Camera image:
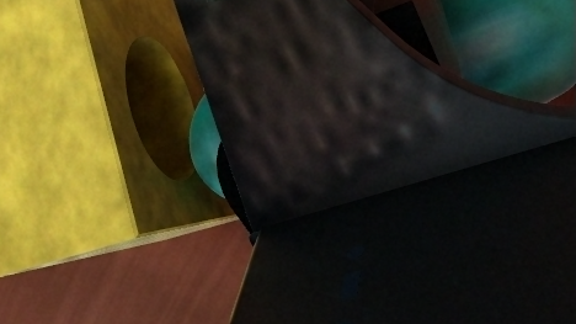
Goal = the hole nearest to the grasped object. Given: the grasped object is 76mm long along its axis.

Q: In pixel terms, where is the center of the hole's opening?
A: (163, 107)
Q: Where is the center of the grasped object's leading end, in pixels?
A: (194, 163)
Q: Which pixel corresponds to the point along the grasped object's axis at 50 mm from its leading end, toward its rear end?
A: (451, 60)
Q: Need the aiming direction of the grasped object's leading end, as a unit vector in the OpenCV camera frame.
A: [-0.90, 0.37, 0.22]
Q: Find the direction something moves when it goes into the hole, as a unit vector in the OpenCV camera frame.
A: [-0.85, 0.29, 0.45]
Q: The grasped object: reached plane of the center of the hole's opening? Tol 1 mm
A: Yes
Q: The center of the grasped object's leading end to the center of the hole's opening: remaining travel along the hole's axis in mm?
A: 0.7 mm
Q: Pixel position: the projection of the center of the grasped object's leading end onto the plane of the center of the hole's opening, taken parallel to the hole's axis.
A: (191, 164)
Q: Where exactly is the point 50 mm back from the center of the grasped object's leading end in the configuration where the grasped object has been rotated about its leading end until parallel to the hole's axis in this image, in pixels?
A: (455, 81)
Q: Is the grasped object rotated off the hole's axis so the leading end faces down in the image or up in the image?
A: Down
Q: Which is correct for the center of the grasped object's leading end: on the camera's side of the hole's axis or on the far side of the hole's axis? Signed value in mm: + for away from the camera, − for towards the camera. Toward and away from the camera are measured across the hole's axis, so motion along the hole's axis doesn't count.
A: 3.4
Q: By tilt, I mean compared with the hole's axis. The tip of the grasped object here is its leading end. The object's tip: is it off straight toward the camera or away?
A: Toward, by 13.6°.
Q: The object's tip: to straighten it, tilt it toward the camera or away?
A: Away, by 13.6°.
